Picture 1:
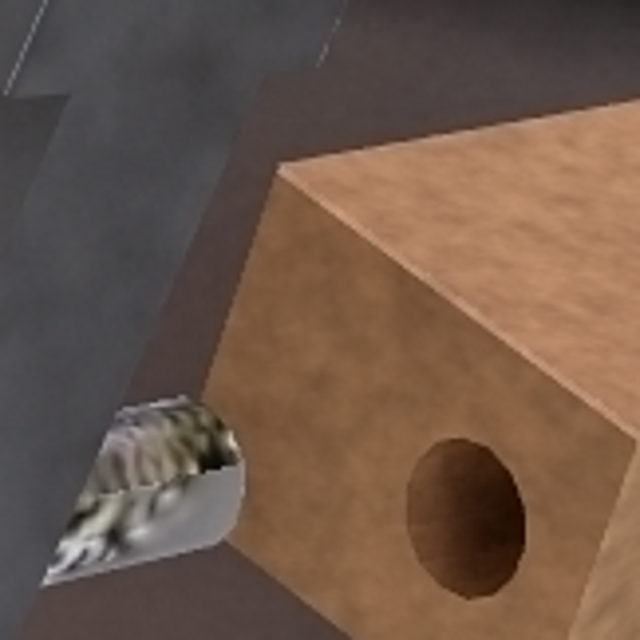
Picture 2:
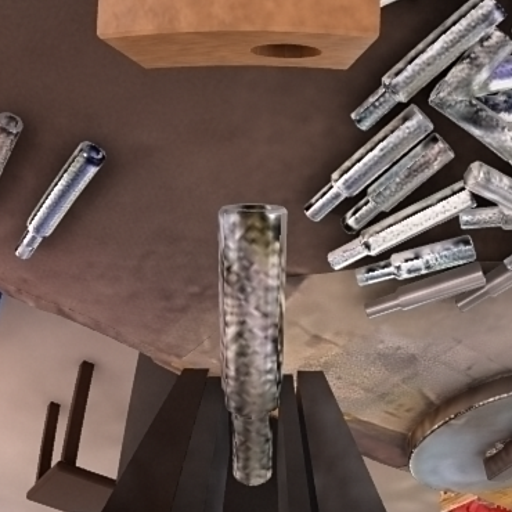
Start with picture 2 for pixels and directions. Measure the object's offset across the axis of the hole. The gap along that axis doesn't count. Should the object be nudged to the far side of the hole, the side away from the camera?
Yes
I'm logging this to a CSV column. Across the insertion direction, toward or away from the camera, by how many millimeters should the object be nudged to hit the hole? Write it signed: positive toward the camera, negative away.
-4.7
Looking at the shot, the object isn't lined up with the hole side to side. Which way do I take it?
Right
